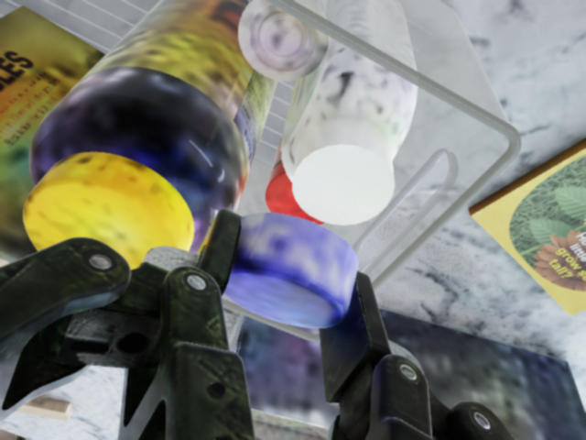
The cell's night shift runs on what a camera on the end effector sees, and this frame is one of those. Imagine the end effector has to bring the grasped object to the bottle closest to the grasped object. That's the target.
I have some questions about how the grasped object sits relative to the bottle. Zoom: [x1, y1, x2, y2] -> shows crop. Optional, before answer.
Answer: [140, 60, 440, 360]
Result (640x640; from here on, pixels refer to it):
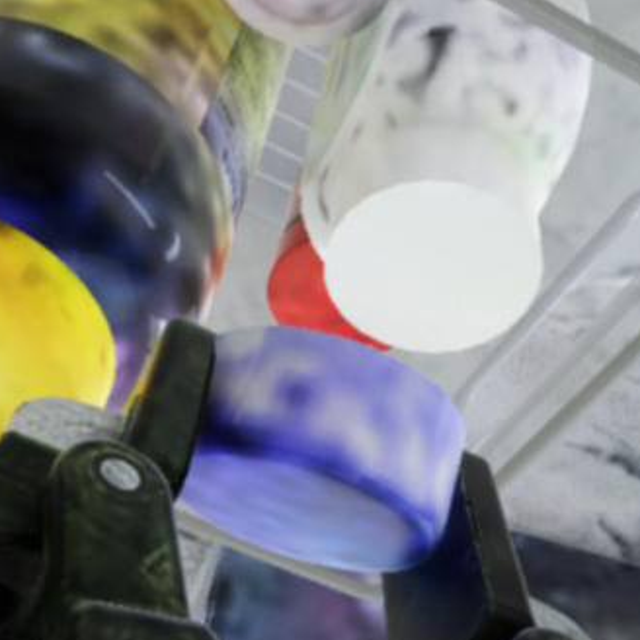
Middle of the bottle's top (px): [431, 273]
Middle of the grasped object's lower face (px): [329, 402]
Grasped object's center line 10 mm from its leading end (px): [308, 466]
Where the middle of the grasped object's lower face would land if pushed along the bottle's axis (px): [352, 259]
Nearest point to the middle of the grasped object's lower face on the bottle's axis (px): [422, 418]
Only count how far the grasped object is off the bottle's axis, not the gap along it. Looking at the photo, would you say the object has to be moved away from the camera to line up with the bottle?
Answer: Yes
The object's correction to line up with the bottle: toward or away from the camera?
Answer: Away
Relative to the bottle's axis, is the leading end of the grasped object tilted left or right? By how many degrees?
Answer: 9 degrees right
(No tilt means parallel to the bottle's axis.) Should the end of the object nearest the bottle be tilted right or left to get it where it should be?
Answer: left
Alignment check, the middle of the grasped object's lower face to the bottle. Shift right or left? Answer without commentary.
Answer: Right
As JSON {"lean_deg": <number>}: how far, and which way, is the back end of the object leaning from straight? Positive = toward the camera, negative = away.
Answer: {"lean_deg": -18}
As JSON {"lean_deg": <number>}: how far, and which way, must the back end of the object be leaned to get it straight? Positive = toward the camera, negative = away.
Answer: {"lean_deg": 18}
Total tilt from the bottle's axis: 21 degrees
